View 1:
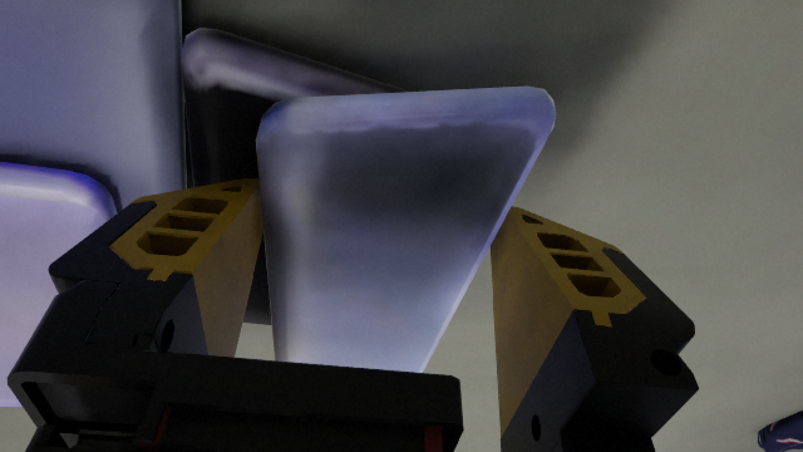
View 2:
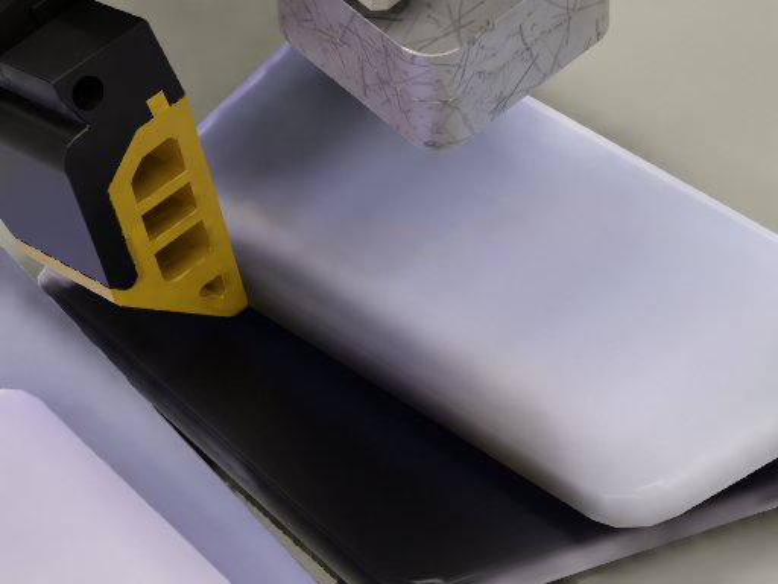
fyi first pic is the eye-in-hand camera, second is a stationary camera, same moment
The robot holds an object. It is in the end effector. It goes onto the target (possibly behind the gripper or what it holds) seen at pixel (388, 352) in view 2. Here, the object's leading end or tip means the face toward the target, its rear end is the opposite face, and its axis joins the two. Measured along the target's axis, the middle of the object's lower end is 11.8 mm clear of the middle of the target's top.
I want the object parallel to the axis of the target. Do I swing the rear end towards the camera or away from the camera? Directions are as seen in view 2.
away
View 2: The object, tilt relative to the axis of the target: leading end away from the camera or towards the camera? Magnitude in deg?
4° away
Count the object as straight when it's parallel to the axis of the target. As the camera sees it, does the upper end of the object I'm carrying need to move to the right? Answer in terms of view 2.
Yes
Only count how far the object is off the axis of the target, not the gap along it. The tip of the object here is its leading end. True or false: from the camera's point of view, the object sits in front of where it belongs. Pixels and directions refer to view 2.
False
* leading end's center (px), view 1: (361, 272)
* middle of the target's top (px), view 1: (311, 240)
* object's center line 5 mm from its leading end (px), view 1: (360, 284)
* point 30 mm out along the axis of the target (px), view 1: (316, 315)
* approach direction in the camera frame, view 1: [-0.14, -0.79, 0.59]
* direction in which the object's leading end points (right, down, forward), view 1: [0.03, -0.77, 0.64]
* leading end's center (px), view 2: (466, 269)
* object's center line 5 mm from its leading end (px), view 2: (459, 249)
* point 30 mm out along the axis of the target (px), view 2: (368, 216)
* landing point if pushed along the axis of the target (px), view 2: (473, 321)
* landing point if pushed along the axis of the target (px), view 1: (358, 245)
